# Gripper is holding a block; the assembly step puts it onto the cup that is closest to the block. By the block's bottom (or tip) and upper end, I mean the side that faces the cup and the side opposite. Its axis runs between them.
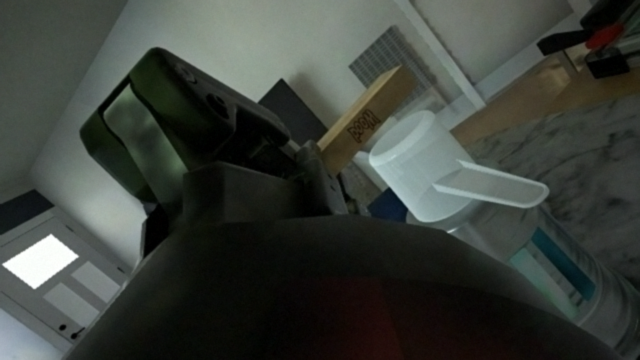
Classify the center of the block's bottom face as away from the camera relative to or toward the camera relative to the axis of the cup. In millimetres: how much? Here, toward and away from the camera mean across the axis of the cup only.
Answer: Hard to tell from this view: somewhere between 10 mm toward and 0 mm. A closer look or another angle would help.
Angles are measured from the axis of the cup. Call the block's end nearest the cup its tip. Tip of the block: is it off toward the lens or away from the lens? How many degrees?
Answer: Away from the lens, 5°
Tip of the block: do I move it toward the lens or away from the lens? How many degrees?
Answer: Toward the lens, 5°
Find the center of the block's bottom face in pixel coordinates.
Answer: x=366, y=133
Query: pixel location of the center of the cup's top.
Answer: x=396, y=133
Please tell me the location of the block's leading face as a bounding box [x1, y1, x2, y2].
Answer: [315, 83, 419, 182]
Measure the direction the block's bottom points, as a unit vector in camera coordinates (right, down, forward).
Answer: [0.68, 0.68, 0.28]
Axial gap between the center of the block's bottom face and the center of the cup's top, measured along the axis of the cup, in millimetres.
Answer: 12 mm
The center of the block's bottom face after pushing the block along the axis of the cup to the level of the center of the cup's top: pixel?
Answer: x=379, y=149
